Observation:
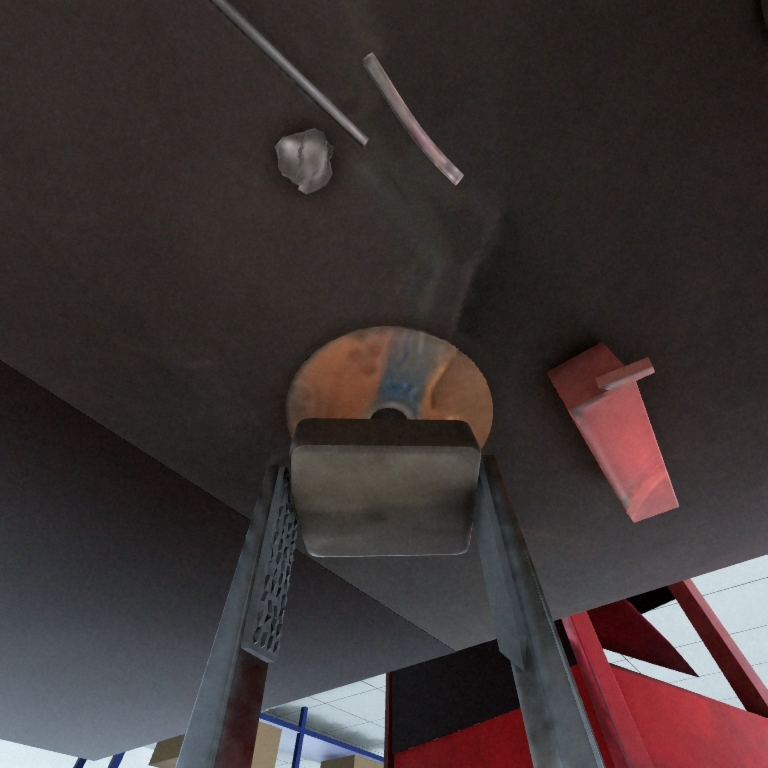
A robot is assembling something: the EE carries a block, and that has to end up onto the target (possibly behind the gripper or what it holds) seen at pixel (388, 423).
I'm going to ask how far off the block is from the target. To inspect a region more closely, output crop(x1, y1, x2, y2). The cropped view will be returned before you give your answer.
crop(160, 230, 550, 620)
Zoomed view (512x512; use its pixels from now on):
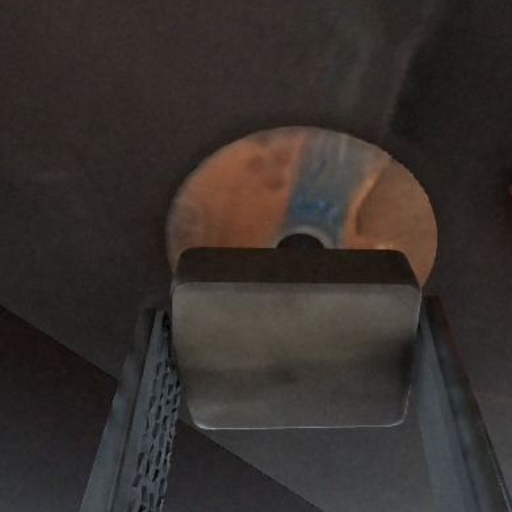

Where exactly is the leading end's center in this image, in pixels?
(293,327)

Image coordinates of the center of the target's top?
(300,254)

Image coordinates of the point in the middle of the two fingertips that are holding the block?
(291,327)

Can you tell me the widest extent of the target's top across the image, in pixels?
273

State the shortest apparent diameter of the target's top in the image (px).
216

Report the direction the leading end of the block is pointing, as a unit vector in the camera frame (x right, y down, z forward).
[-0.01, -0.55, 0.83]

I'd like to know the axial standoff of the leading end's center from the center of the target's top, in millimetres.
32.0

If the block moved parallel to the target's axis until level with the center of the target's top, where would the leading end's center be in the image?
(295,254)

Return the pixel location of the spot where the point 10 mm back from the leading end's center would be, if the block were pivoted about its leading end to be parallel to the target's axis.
(292,356)

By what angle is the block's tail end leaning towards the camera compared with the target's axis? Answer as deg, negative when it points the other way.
-1

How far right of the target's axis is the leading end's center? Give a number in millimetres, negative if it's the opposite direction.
-1.6

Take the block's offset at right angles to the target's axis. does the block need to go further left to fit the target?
no

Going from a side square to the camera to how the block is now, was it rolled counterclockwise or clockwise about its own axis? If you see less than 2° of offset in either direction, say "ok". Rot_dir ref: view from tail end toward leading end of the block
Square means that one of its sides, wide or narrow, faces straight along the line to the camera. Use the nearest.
ok

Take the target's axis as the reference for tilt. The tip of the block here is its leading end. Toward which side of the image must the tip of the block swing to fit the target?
Right

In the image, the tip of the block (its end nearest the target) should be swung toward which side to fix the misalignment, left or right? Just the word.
right
